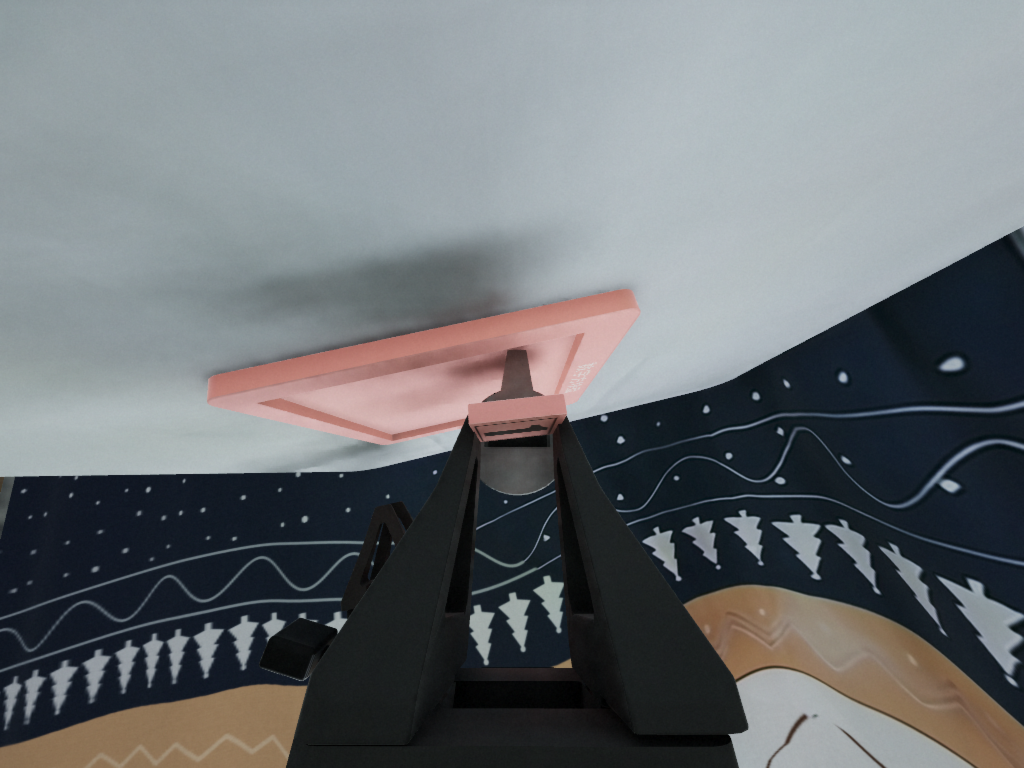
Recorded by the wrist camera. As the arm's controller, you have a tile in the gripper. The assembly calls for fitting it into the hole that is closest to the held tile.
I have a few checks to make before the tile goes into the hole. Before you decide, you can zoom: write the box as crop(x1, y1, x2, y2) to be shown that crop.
crop(440, 360, 560, 480)
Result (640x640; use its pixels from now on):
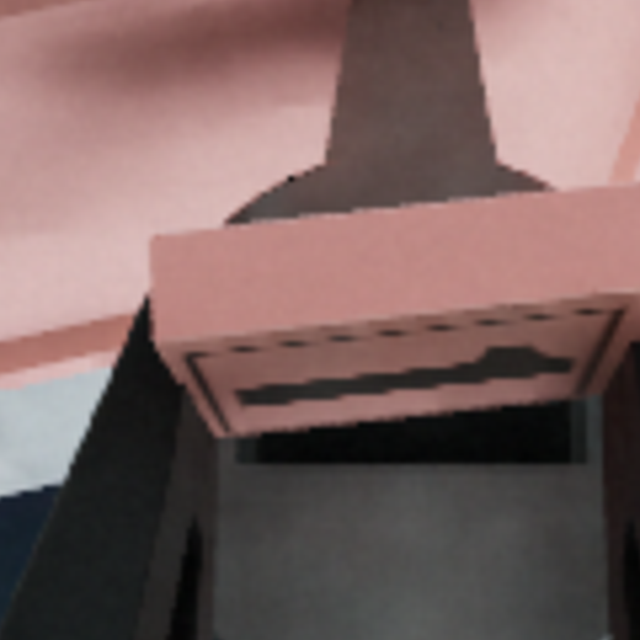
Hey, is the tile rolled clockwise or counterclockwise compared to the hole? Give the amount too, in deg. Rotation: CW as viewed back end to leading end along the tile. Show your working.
Across its leading end, its midline runs from (207, 394) to (611, 349)
Matched to the hole, that would run from (206, 371) to (614, 371)
So it's rolled about 6° counterclockwise
Answer: 6° counterclockwise
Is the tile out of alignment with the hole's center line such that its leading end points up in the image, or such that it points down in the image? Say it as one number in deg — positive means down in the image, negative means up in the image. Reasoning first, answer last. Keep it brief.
Leading end at (410, 371)
30 mm back along its center line: (411, 260)
If it were straight, that would be at (402, 294)
The difference has a component of 34.4 px up in the image
At about 17.36 px/mm, that's 34.4 / 17.36 = 2.0 mm
Its back end leans asin(2.0 / 30) = 4° that way, so its leading end points down in the image
Answer: 4
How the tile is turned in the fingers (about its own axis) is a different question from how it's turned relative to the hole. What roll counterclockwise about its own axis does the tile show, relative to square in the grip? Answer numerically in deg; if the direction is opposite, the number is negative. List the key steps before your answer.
Across its leading end, its midline runs from (207, 394) to (611, 349)
Square in the fingers, that would run from (206, 373) to (613, 370)
So it's rolled about 6° counterclockwise
Answer: 6
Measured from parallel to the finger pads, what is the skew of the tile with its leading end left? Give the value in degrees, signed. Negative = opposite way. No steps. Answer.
0
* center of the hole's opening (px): (411, 420)
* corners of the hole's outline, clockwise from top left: (238, 377), (585, 376), (587, 464), (236, 465)
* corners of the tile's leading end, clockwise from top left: (203, 350), (604, 305), (618, 393), (210, 439)
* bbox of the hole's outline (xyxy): [236, 376, 587, 465]
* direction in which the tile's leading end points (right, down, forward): [0.01, 0.35, 0.94]
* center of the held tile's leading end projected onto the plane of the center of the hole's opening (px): (414, 416)
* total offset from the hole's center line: 0.5 mm
